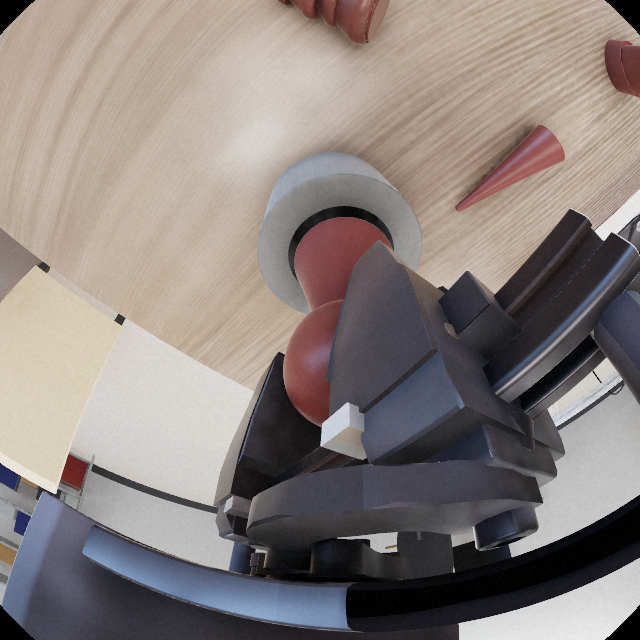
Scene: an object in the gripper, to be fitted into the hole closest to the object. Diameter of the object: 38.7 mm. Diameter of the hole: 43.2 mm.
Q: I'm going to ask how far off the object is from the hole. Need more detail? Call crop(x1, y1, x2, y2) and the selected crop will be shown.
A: crop(250, 150, 440, 340)
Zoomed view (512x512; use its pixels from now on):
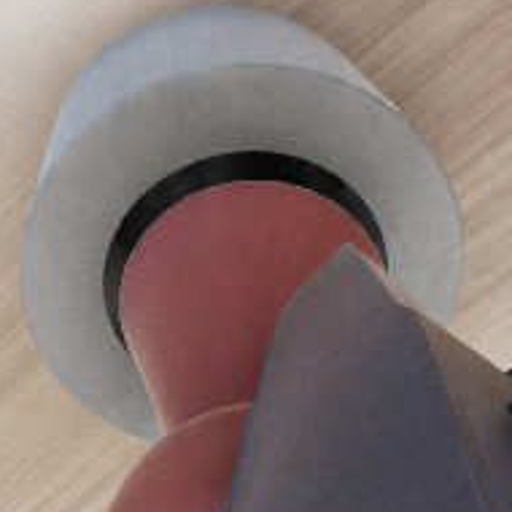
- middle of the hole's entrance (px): (248, 287)
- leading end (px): (254, 301)
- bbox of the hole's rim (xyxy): [103, 151, 388, 400]
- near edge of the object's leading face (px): (225, 180)
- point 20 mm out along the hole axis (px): (265, 362)
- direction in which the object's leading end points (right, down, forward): [0.02, -0.63, 0.78]
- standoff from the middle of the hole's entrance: 4 mm
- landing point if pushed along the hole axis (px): (250, 287)
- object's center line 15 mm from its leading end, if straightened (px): (268, 359)
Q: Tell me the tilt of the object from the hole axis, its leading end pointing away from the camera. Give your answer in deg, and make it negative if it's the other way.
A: 4
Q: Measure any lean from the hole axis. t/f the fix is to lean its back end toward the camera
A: false
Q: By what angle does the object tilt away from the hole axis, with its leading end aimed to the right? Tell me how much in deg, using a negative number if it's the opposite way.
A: 4
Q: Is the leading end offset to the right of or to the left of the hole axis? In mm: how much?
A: 0 mm
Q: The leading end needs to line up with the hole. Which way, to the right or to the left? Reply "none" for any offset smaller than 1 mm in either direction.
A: none
